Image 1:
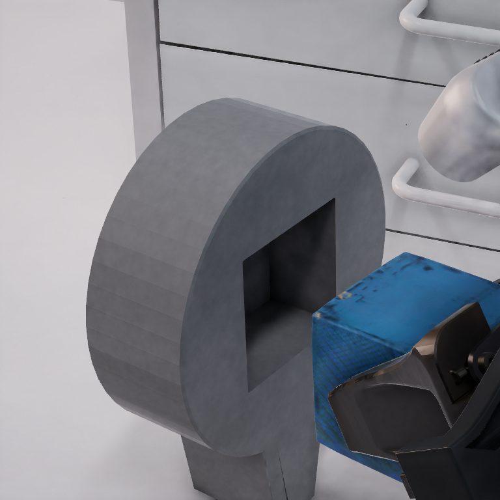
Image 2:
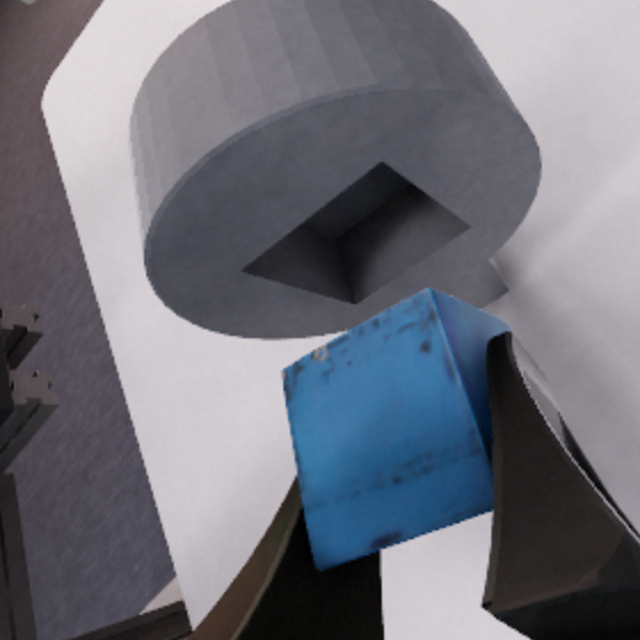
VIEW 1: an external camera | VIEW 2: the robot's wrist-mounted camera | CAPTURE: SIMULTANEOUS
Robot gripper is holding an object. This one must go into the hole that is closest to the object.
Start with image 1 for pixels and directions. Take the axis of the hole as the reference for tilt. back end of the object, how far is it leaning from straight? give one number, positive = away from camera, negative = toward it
-4°
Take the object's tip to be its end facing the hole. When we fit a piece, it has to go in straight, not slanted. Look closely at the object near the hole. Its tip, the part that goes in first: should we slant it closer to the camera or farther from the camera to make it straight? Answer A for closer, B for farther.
A
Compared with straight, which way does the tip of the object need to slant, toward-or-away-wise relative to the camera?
Toward the camera
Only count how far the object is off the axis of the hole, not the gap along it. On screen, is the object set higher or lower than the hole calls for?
lower
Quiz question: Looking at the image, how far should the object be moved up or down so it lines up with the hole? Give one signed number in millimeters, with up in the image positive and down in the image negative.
+8.0 mm
